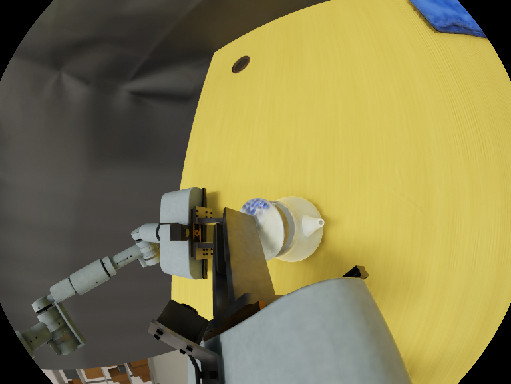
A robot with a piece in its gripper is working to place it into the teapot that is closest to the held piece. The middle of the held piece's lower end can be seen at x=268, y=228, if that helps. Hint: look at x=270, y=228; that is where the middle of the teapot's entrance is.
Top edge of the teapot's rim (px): x=270, y=202
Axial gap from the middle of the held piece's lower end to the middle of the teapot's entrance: 7 mm
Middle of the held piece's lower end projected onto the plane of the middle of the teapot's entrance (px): x=272, y=228
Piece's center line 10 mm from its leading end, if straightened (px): x=262, y=228
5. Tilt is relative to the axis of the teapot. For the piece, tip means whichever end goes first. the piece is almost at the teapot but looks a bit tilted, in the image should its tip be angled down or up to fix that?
its tip should be angled down.
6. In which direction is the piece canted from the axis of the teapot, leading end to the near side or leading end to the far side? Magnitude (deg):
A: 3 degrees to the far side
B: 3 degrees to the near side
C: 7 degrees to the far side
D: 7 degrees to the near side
D
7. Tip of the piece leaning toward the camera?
Yes
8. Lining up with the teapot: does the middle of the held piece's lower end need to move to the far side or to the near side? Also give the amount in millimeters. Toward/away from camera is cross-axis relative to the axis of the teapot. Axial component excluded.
3 mm to the far side
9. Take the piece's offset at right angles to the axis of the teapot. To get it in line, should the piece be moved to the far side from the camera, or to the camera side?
To the far side from the camera, 3 mm.
